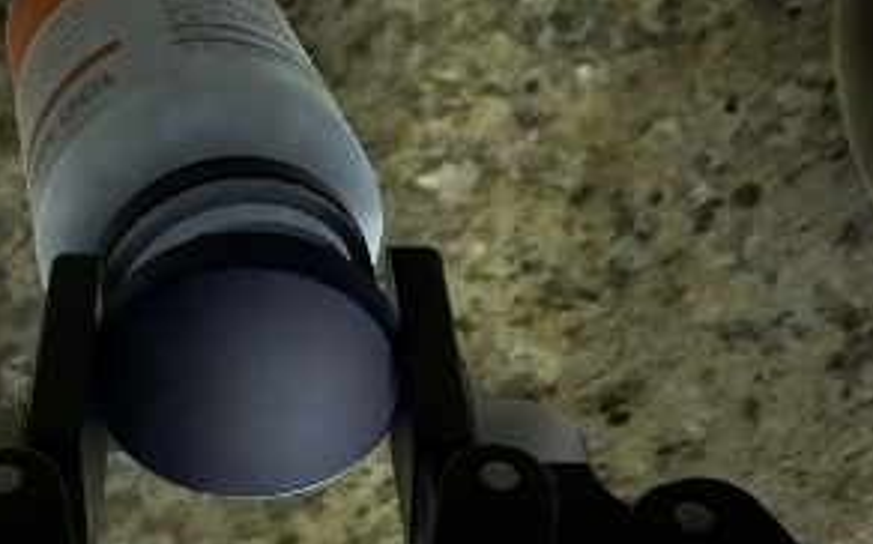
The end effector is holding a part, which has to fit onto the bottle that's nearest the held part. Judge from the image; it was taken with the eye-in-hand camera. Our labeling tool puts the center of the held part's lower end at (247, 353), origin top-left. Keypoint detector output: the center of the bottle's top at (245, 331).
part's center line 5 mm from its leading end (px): (248, 380)
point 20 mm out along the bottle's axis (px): (280, 431)
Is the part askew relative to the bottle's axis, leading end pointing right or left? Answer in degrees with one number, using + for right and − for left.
12
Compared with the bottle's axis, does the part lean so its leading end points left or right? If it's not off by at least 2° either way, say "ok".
right
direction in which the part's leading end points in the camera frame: [0.01, -0.50, 0.86]
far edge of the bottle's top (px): (277, 425)
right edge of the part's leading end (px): (397, 321)
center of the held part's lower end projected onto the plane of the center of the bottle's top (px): (240, 333)
